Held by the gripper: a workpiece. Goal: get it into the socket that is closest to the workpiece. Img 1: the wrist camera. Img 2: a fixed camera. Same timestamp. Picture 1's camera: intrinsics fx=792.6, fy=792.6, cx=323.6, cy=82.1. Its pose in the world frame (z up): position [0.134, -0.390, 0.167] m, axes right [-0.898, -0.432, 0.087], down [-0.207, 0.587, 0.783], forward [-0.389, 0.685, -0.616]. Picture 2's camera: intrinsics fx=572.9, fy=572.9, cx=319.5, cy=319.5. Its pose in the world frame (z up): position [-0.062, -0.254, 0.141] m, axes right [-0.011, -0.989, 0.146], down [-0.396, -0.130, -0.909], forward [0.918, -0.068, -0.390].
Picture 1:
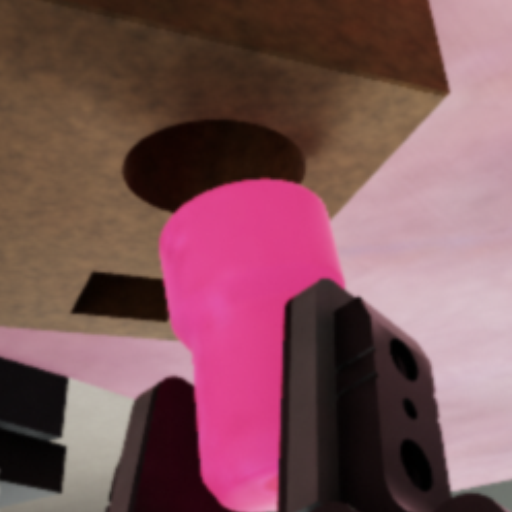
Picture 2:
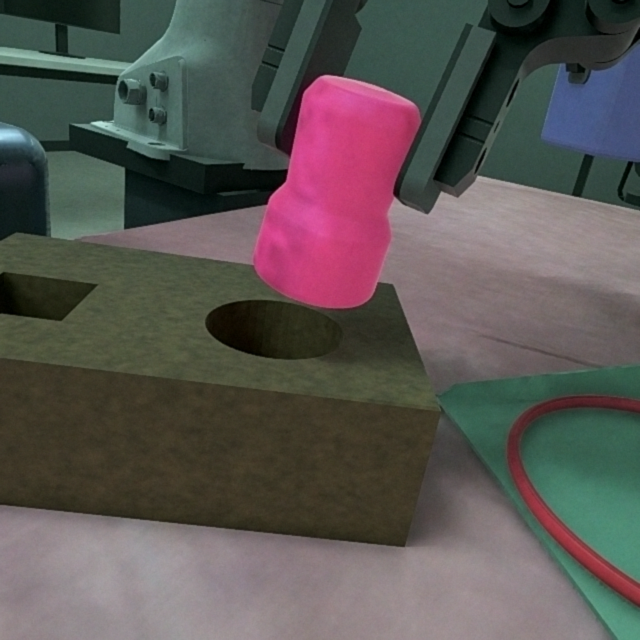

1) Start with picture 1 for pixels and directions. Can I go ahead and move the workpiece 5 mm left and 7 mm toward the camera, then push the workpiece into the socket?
No. That move goes the wrong way. Swing the workpiece's tail end 8° left and 5° away from the camera, pivoting on its leading end. Move the workpiece 5 mm left and 7 mm away from the camera. Then guide it straight in.

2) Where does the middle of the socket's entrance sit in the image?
(215, 172)

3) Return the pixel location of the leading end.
(243, 225)

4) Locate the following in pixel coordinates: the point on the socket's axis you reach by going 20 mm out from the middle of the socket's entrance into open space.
(215, 258)

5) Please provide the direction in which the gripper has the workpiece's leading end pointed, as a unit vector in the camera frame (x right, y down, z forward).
[-0.24, -0.72, 0.65]

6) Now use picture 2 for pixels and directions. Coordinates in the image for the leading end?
(312, 278)

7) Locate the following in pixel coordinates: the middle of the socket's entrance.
(275, 326)

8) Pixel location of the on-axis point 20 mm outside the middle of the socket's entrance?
(284, 258)

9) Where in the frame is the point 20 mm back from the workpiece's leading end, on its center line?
(333, 208)

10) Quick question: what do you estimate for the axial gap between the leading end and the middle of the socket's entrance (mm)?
16

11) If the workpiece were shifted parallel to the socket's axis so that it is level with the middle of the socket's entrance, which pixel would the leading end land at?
(303, 334)

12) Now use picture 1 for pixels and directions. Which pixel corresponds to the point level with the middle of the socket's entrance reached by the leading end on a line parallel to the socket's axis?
(241, 155)
